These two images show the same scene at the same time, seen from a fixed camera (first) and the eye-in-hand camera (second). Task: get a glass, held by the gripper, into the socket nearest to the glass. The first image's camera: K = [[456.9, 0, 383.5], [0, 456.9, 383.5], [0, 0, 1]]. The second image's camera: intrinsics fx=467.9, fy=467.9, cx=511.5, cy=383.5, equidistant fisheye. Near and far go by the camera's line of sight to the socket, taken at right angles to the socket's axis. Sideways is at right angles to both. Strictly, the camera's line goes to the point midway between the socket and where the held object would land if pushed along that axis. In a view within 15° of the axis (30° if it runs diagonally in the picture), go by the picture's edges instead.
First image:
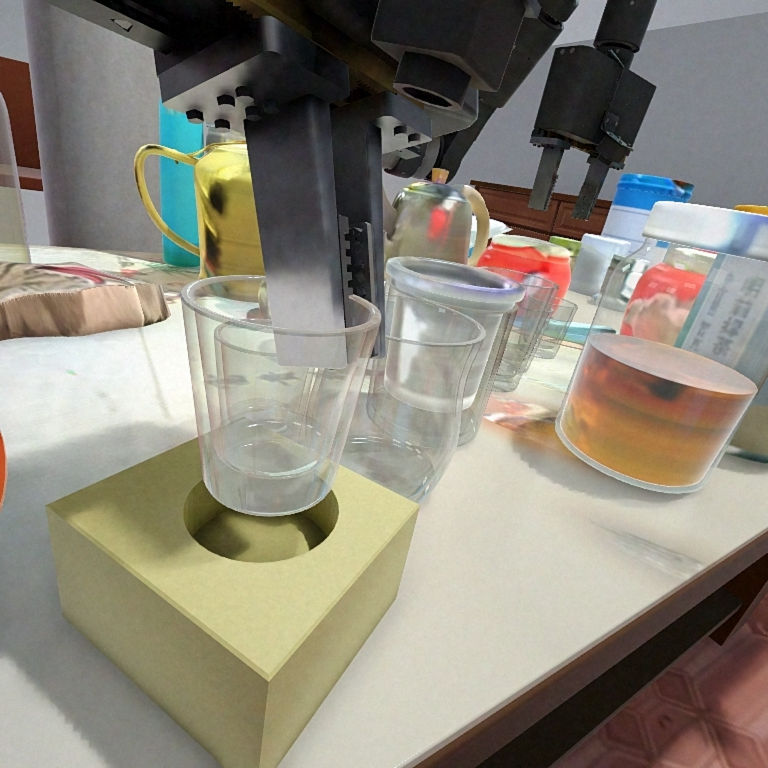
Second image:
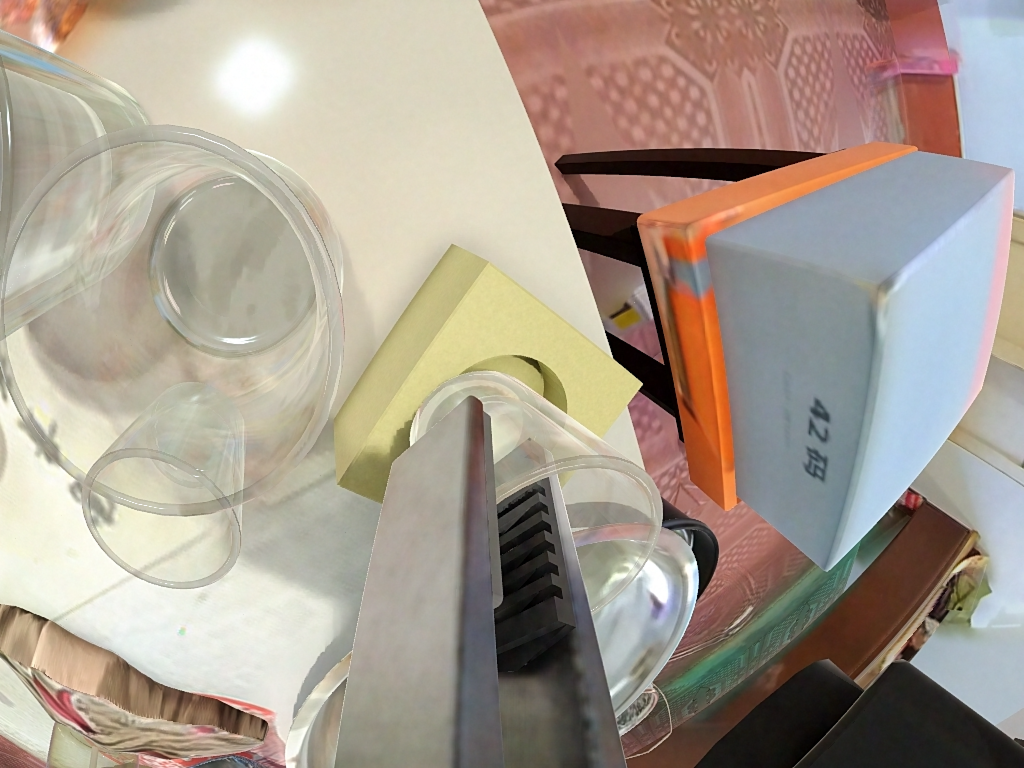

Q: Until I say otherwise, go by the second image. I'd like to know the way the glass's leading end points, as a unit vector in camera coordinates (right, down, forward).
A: [-0.35, -0.39, 0.85]

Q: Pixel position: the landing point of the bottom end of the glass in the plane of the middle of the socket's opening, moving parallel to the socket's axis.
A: [472, 425]

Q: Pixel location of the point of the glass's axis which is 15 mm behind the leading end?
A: [492, 459]

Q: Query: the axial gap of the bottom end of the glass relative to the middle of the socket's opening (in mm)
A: 3.5 mm

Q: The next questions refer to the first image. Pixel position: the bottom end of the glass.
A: [271, 475]

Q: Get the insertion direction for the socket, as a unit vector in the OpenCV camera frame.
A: [-0.17, 0.90, 0.40]

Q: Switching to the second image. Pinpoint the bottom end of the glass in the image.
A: [475, 431]

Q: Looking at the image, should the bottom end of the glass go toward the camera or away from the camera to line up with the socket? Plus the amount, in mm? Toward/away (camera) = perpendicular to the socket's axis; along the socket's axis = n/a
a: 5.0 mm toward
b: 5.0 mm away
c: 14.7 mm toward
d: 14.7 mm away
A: b

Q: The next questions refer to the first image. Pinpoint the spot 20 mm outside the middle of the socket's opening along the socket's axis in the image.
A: [269, 445]

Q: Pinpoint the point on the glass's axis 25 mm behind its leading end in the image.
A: [277, 401]

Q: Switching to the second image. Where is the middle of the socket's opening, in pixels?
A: [502, 423]

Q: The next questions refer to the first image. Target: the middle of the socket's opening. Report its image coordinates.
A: [264, 504]

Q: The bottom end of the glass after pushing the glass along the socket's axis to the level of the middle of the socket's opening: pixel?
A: [270, 485]

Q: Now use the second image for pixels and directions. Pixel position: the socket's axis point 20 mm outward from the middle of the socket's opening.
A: [527, 458]

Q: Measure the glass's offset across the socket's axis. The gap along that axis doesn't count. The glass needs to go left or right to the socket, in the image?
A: Right

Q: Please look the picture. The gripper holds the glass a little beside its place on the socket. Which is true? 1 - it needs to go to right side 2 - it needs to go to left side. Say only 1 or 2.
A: 1
